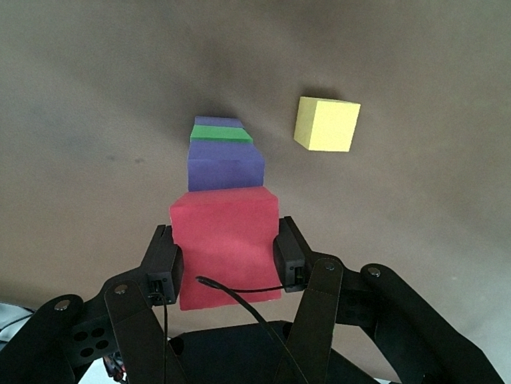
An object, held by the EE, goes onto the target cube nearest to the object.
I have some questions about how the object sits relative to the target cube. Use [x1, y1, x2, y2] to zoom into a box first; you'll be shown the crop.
[160, 110, 380, 330]
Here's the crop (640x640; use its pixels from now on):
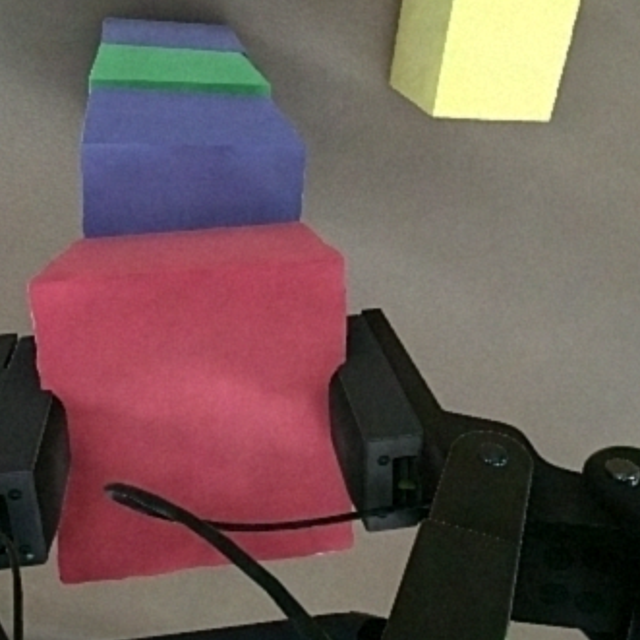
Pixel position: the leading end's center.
(198,335)
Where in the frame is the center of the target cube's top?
(193,248)
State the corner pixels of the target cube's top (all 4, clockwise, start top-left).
(78,138), (309,145), (287,338), (84,344)
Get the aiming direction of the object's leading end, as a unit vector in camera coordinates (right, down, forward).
[-0.12, -0.16, 0.98]
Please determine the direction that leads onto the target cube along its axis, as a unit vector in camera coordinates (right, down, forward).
[-0.19, -0.44, 0.88]
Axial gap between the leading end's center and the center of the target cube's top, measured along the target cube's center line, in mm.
10 mm
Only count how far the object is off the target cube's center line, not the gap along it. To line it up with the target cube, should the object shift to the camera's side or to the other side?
the camera's side
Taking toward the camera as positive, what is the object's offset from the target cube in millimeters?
-21 mm
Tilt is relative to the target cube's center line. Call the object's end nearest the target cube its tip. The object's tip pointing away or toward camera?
away
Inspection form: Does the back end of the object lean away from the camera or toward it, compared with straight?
The back end leans 17° toward the camera.
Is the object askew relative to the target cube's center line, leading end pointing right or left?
Right
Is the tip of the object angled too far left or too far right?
Too far right
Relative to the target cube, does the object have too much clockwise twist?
No.
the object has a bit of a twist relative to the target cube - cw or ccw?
ccw
